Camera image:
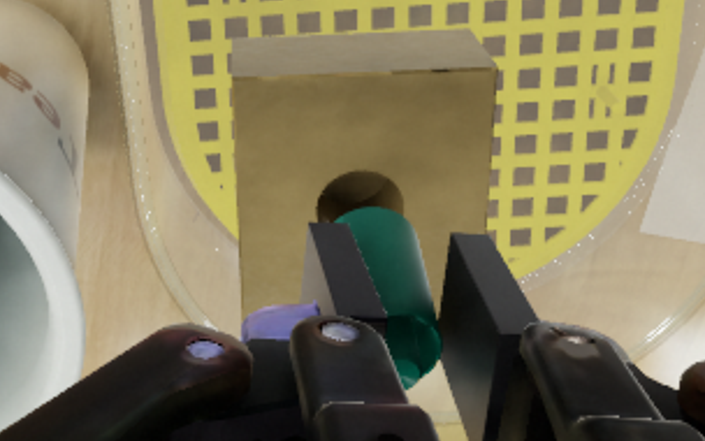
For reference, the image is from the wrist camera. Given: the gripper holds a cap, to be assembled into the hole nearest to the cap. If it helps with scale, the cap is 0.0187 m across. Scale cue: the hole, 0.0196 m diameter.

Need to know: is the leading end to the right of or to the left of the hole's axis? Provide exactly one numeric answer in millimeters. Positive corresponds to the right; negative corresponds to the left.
0.0
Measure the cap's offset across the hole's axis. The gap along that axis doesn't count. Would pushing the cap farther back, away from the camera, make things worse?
No
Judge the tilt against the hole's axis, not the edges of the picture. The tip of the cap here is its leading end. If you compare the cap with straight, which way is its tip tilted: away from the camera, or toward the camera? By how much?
Toward the camera, 4 degrees
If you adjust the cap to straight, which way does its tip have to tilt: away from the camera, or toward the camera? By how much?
Away from the camera, 4 degrees
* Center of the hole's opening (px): (360, 210)
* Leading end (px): (369, 247)
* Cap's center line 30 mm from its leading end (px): (393, 350)
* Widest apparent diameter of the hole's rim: 88 px
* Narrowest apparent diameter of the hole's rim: 77 px
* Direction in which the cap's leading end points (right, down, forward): [0.02, -0.46, 0.89]
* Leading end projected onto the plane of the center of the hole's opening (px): (352, 182)
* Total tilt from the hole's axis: 4°
